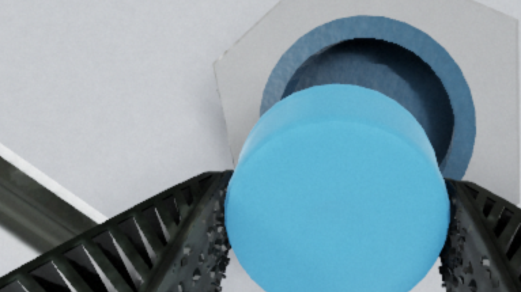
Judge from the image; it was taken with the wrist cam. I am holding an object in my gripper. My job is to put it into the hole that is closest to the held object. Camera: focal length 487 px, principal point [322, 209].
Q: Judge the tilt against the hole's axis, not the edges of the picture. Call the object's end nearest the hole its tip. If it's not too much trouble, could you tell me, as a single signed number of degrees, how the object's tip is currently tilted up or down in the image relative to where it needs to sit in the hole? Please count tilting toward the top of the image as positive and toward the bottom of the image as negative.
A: +6°
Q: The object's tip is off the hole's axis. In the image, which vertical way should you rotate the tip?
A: Down
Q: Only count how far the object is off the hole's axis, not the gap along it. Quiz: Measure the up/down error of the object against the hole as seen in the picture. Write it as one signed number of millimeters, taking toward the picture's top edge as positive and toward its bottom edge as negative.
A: -3 mm
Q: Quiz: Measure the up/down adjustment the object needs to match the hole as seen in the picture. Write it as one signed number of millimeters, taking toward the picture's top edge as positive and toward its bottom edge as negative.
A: +3 mm
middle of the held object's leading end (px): [336, 182]
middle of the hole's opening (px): [362, 132]
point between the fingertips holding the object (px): [336, 188]
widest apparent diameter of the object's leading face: 197 px
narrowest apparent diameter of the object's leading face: 180 px
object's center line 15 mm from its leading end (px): [336, 225]
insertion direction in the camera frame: [0.23, -0.35, 0.91]
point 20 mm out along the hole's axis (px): [344, 155]
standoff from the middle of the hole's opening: 26 mm
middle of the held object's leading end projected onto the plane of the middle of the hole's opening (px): [361, 146]
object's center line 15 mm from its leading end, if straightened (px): [315, 214]
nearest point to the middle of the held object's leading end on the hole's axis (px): [336, 165]
